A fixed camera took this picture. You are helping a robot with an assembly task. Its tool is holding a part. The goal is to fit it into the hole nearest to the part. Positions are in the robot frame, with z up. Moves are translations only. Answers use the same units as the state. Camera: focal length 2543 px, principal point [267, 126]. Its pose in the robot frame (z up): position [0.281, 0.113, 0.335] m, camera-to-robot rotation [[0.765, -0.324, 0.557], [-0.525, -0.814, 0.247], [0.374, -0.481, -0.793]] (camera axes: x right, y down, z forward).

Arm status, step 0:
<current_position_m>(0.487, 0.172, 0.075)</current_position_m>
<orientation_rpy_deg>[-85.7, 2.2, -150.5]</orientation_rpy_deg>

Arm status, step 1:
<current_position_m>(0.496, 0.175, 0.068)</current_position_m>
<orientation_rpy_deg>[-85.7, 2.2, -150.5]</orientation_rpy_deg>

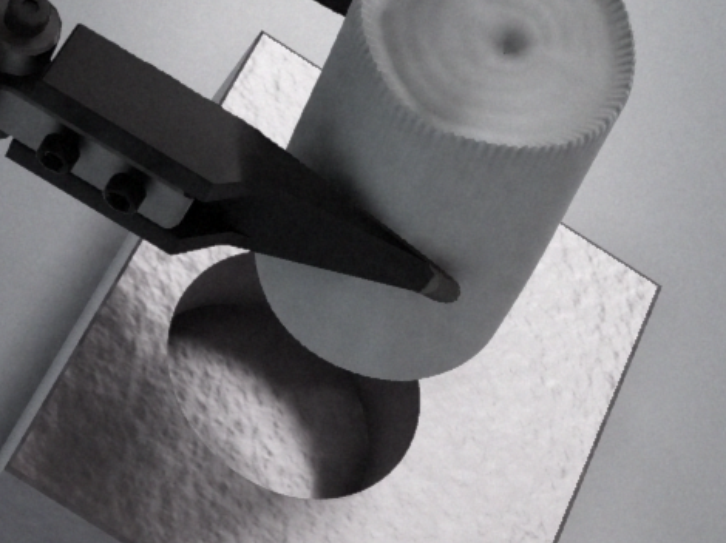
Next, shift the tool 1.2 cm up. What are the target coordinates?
(0.496, 0.175, 0.080)
